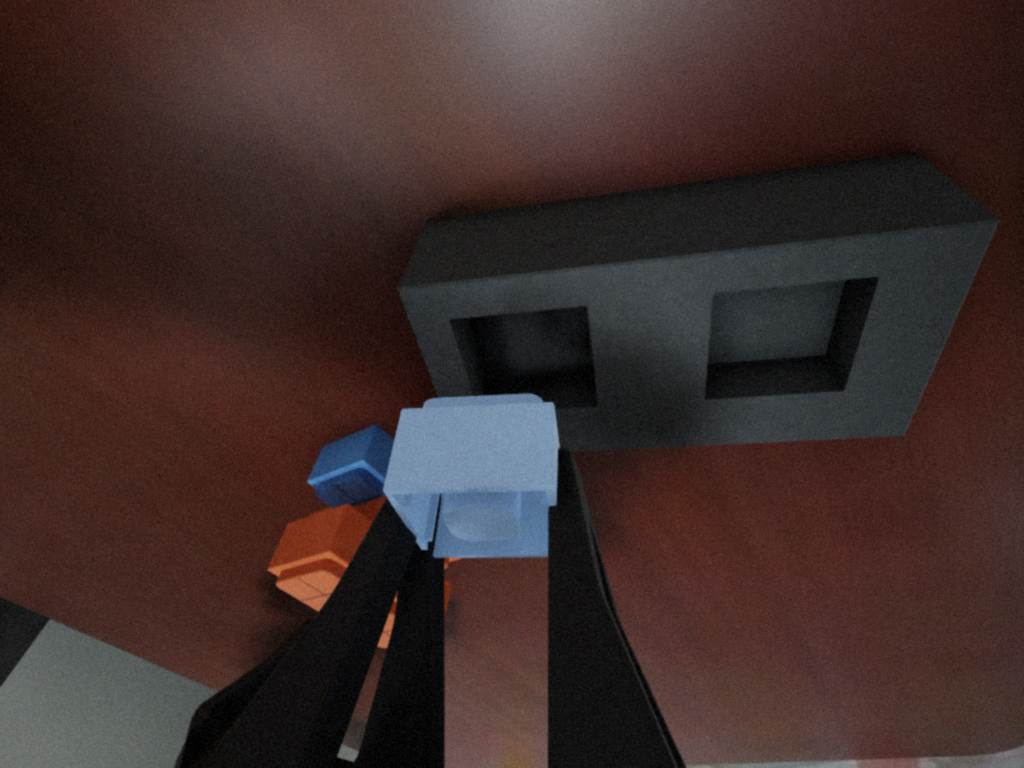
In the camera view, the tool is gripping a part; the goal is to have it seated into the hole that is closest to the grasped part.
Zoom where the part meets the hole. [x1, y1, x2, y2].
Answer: [270, 180, 630, 540]
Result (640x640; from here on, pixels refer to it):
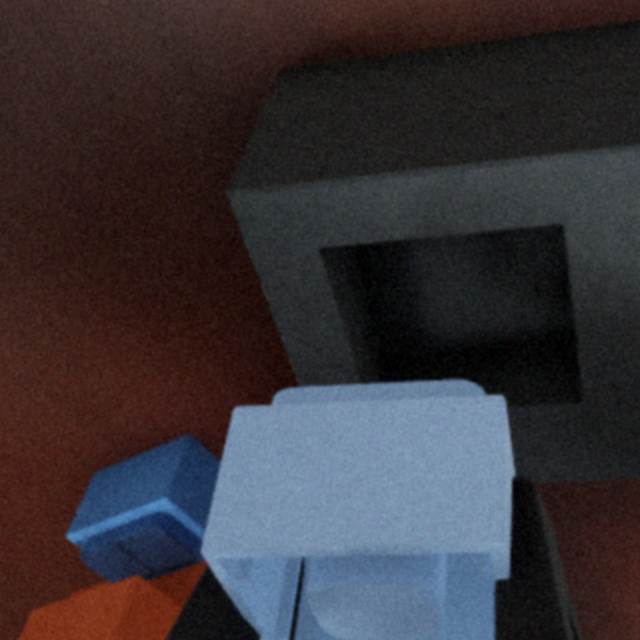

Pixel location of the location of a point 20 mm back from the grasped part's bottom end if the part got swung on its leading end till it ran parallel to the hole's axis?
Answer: [371, 572]

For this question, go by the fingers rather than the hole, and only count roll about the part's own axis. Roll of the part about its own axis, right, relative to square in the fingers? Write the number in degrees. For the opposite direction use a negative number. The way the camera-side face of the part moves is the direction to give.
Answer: 7

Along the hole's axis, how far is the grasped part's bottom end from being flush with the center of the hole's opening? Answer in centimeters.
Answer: 2.4 cm

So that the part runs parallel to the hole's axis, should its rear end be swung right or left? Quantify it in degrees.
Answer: left, 3 degrees

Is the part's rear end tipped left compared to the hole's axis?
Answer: no

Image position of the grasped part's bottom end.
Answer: [392, 444]

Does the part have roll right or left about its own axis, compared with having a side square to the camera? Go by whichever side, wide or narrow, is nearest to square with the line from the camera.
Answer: left

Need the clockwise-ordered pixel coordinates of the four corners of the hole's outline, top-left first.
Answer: [318, 248], [563, 223], [583, 402], [372, 416]

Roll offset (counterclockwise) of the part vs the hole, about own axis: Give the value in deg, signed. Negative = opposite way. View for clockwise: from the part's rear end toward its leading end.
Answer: -3

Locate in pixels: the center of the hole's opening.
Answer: [458, 329]

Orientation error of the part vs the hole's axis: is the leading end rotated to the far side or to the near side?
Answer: near side

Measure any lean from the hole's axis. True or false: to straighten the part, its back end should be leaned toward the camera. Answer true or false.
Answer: true

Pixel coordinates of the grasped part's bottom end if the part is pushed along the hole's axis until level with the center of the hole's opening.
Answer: [412, 325]

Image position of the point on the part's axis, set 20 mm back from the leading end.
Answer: [379, 584]
